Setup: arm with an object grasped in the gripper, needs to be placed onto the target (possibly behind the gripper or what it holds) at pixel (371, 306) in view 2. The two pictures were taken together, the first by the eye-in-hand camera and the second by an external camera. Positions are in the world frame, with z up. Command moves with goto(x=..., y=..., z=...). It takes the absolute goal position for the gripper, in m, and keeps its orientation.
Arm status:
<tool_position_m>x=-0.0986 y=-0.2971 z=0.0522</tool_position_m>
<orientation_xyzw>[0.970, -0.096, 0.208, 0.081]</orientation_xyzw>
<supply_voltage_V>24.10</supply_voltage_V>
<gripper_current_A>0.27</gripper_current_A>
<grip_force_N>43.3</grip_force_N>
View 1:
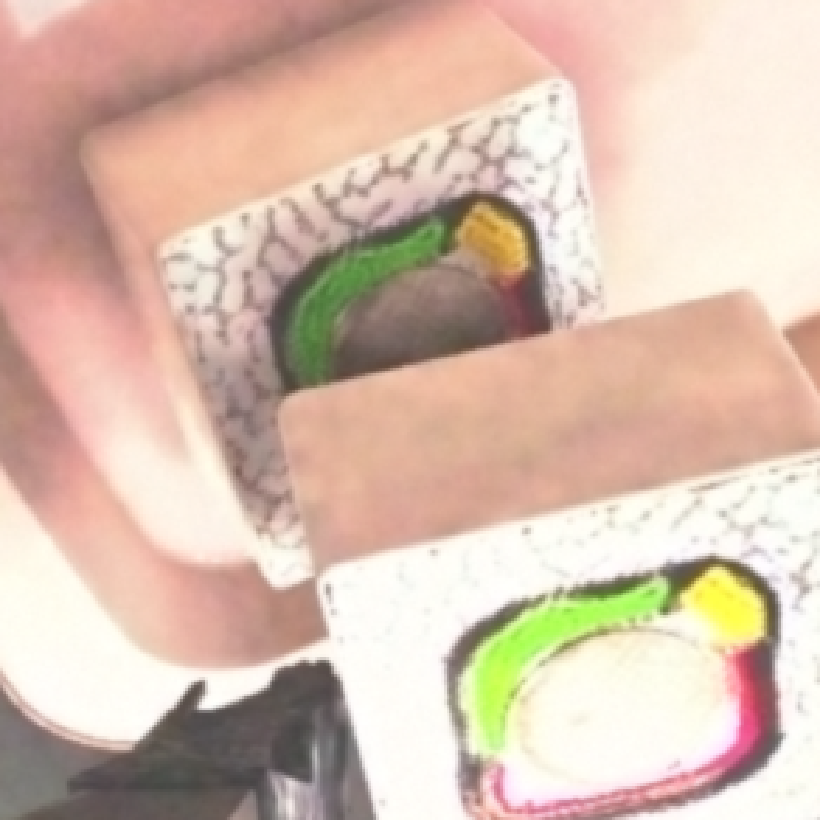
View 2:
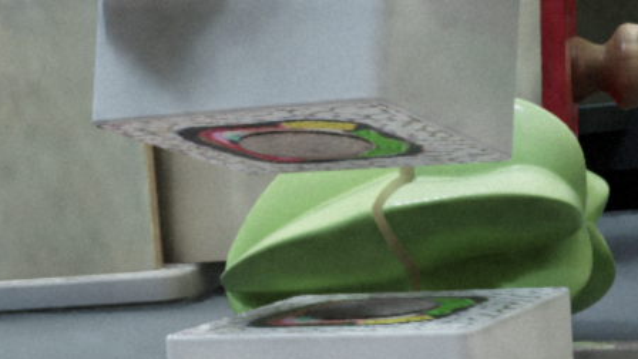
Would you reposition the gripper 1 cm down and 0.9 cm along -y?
goto(x=-0.0986, y=-0.3061, z=0.0422)
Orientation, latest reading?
[0.970, -0.096, 0.208, 0.081]
